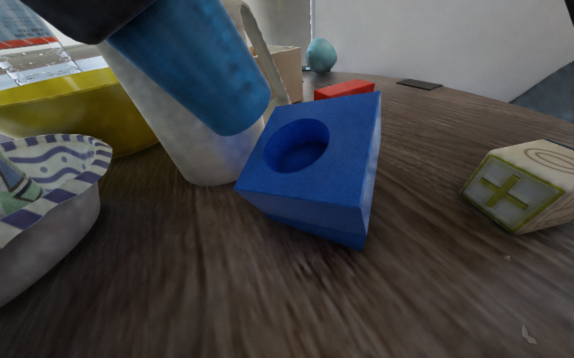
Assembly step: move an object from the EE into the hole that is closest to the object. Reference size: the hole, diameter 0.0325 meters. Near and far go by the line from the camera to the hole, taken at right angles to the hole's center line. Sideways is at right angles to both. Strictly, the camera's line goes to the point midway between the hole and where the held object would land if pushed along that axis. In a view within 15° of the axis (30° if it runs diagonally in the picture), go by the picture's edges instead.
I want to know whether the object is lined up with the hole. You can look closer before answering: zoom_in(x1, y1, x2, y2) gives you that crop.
zoom_in(120, 0, 420, 300)
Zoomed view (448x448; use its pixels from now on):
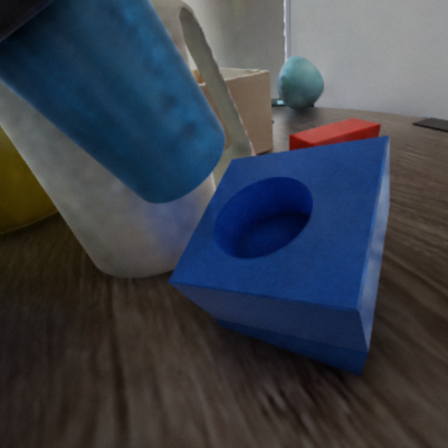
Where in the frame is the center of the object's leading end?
[179, 160]
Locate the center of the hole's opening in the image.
[259, 214]
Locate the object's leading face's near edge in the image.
[196, 190]
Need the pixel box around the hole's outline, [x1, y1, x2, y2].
[213, 177, 312, 258]
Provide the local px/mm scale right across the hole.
3.3
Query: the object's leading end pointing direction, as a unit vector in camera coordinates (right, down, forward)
[0.40, 0.39, 0.83]
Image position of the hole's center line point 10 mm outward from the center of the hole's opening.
[246, 190]
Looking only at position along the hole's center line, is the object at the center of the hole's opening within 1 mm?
no
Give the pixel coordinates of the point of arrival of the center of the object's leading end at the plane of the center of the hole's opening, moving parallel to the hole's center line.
[218, 214]
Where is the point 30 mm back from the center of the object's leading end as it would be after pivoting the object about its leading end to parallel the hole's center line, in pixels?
[84, 30]
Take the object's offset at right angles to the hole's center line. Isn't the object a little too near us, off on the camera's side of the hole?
No
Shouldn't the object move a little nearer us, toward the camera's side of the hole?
Yes
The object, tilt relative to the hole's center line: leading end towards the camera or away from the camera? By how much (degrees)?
away, 8°
